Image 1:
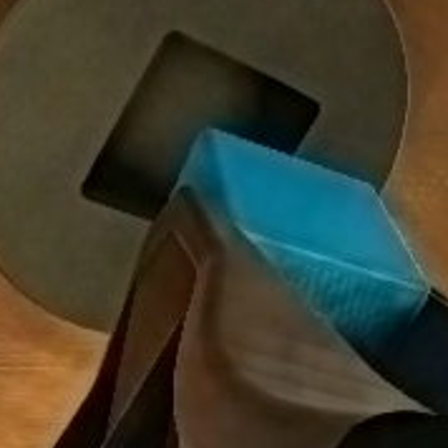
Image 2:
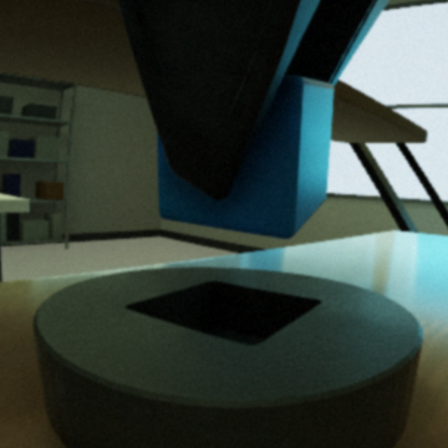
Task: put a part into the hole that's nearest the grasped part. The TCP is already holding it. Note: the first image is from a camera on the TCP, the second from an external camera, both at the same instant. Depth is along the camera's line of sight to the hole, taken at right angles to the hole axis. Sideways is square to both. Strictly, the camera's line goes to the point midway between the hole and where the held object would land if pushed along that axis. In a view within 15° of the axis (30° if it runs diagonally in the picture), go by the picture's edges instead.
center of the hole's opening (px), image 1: [204, 148]
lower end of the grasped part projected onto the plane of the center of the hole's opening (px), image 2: [245, 305]
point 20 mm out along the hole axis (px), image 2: [231, 217]
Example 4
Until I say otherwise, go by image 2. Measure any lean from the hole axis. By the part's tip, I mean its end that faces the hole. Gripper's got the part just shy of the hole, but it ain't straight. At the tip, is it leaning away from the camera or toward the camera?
Away
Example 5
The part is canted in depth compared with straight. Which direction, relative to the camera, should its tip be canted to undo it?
Toward the camera
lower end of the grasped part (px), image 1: [253, 230]
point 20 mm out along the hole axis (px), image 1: [247, 204]
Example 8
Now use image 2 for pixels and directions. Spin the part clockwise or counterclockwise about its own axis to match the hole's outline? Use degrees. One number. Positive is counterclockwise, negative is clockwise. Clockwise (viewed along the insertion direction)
-8
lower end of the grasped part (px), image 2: [249, 210]
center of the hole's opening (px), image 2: [228, 305]
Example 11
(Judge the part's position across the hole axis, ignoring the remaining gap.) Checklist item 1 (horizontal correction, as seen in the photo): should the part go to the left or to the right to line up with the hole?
Left
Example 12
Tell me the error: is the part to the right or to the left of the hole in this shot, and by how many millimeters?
To the right, 4 millimeters
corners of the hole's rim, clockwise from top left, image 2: [121, 306], [213, 280], [324, 300], [254, 346]
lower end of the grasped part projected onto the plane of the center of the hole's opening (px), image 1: [206, 166]
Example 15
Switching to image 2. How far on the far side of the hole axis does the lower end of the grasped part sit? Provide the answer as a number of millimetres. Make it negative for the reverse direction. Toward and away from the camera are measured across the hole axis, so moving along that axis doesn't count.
+1
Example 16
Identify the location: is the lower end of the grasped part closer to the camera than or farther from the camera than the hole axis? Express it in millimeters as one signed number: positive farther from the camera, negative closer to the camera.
+1
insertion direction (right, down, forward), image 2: [-0.06, 1.00, 0.06]
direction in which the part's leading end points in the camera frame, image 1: [-0.10, -0.57, 0.82]
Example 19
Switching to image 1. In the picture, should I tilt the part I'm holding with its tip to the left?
Yes
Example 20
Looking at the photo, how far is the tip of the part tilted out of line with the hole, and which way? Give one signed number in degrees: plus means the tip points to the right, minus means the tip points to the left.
10°
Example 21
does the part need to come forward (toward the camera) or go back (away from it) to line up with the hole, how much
forward, 3 mm
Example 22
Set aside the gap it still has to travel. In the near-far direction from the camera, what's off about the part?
It's too far from the camera.
